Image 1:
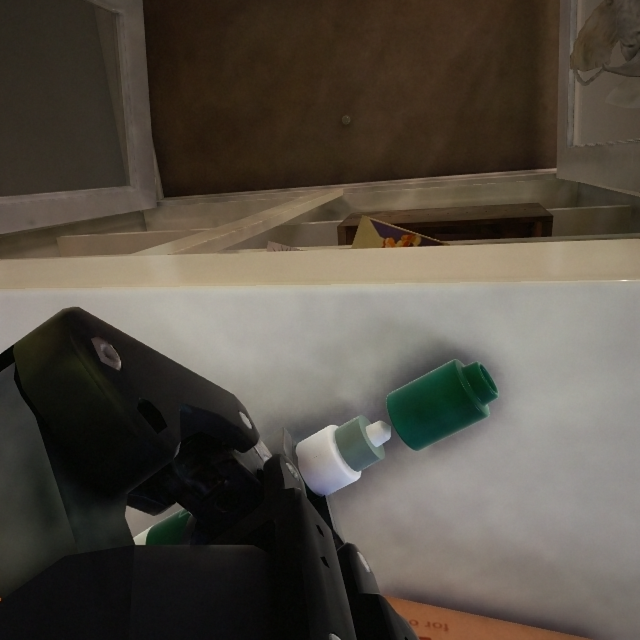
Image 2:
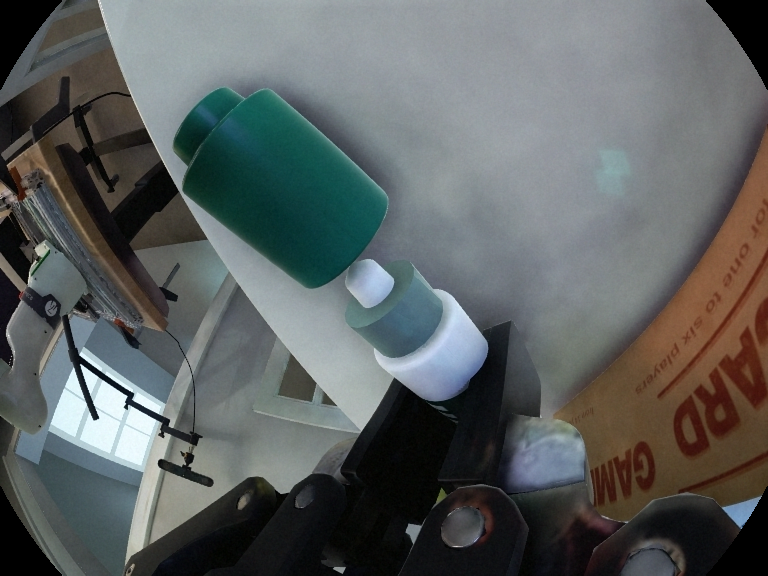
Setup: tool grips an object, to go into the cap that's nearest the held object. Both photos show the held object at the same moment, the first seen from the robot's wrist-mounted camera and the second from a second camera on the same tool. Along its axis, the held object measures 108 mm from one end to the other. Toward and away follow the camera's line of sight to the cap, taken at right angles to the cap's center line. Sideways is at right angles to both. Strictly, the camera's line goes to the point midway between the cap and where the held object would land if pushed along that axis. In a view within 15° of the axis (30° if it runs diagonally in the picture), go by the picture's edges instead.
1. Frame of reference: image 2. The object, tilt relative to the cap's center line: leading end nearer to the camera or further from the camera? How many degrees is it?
further, 4 deg
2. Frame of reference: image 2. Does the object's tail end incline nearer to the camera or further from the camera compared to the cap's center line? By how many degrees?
nearer, 4 deg
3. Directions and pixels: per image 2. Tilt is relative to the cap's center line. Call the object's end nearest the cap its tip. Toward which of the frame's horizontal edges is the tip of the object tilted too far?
Toward the top edge
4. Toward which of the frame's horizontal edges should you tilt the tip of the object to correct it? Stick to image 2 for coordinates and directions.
Toward the bottom edge
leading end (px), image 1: (390, 426)
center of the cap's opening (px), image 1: (403, 422)
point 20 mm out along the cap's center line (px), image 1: (350, 449)
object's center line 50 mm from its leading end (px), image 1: (259, 497)
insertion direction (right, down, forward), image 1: [0.77, -0.51, -0.38]
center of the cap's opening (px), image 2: (343, 238)
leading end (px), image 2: (350, 263)
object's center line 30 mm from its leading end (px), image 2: (449, 364)
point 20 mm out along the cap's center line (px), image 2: (423, 306)
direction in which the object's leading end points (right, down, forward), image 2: [-0.62, -0.65, -0.45]
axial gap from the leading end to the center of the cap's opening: 3 mm
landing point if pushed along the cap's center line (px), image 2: (334, 251)
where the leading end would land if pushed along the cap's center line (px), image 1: (400, 421)
